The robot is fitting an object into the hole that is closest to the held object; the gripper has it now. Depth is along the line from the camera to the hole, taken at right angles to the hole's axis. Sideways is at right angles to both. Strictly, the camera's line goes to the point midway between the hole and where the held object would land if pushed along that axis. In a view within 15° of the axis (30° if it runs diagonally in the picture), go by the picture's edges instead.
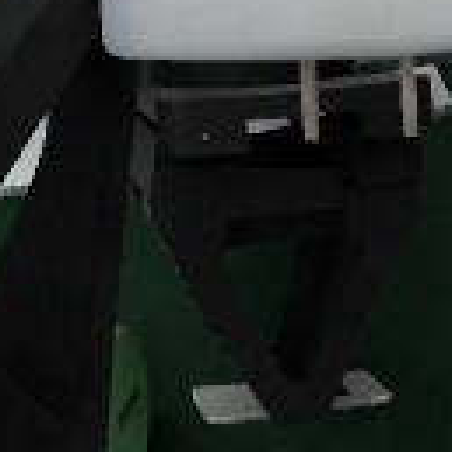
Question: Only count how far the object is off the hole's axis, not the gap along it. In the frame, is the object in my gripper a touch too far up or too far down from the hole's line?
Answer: up
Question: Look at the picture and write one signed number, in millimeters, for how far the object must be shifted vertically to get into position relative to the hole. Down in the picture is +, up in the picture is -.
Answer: +1.8 mm
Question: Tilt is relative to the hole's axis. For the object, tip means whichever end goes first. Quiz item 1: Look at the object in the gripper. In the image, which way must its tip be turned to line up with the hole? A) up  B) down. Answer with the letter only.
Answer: A
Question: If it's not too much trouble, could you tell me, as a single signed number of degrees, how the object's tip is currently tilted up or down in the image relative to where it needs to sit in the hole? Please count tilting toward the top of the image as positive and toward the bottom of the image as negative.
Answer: -7°
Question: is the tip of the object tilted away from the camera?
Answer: no
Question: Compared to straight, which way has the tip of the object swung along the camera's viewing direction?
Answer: Toward the camera
